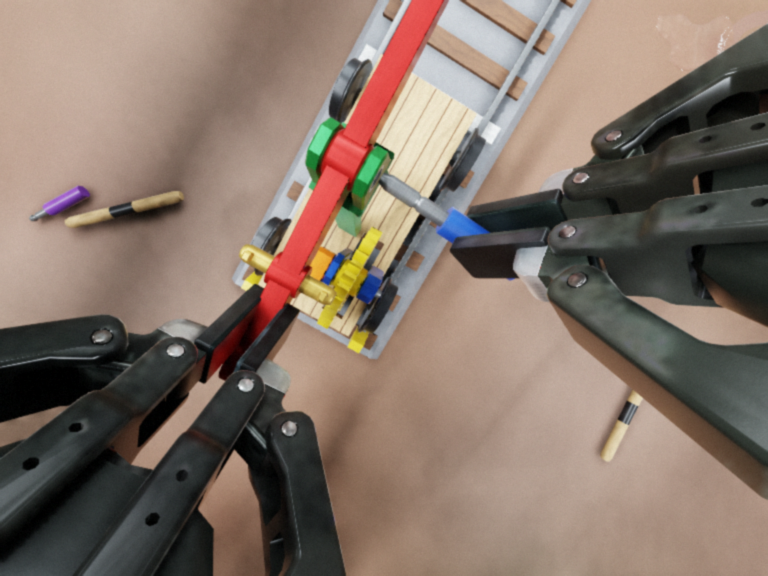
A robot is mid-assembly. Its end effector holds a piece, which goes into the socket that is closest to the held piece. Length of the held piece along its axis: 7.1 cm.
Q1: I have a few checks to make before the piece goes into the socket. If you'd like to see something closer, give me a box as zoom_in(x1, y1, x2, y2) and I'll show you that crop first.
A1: zoom_in(350, 130, 450, 230)
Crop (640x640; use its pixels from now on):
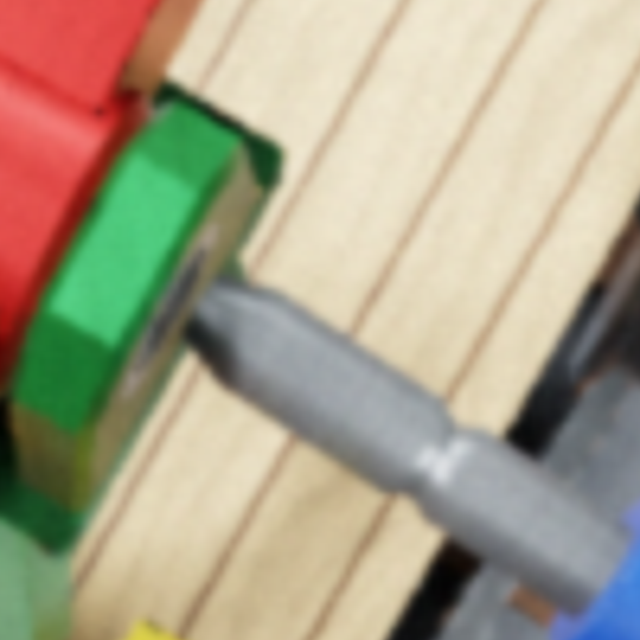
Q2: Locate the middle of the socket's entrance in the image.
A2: [168, 310]
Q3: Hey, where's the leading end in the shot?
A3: [197, 303]
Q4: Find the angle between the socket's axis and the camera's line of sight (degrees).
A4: 84.4 degrees
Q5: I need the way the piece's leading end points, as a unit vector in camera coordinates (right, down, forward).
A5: [-0.84, -0.51, -0.18]
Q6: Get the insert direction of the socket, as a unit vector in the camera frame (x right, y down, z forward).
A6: [-0.87, -0.49, -0.08]
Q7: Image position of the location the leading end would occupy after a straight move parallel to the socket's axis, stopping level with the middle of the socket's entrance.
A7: [180, 293]
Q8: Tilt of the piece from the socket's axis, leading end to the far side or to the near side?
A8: Near side
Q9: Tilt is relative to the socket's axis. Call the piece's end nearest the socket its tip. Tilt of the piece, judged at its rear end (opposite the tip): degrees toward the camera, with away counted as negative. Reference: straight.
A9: -5.2°
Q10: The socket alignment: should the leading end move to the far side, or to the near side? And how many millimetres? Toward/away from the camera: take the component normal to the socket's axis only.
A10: Can't tell exactly from this view: somewhere between 16.0 mm to the near side and 2.0 mm to the far side. A closer look or another angle would help.
